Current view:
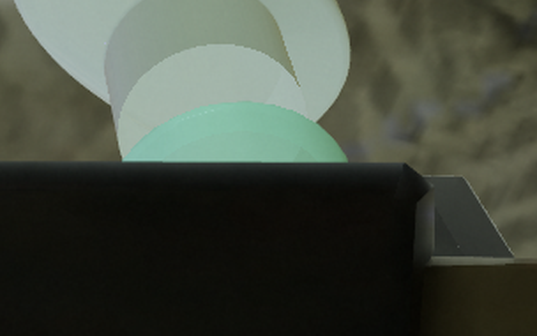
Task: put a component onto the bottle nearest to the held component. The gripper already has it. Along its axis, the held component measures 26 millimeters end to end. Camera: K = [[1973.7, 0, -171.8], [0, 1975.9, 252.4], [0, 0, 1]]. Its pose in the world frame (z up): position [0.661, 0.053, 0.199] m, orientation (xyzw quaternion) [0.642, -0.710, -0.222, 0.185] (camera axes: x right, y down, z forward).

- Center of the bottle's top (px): (211, 127)
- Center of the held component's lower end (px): (228, 207)
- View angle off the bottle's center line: 31 degrees
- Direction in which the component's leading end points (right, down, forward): [0.01, -0.57, 0.82]
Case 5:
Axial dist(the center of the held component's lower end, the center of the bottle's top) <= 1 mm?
No
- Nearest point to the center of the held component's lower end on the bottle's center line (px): (226, 179)
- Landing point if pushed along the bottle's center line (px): (213, 154)
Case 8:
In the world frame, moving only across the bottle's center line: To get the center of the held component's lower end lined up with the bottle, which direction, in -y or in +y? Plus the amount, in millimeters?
+y, 0.2 mm
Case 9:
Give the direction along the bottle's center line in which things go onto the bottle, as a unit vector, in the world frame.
[0.00, 0.00, -1.00]
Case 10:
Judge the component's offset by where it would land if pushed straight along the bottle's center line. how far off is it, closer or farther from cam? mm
farther, 2.9 mm
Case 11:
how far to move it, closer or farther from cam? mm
closer, 2.9 mm
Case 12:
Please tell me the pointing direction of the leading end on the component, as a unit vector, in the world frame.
[0.02, 0.01, -1.00]
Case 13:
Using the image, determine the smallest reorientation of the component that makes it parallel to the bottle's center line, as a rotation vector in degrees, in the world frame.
[0, 1, 0]
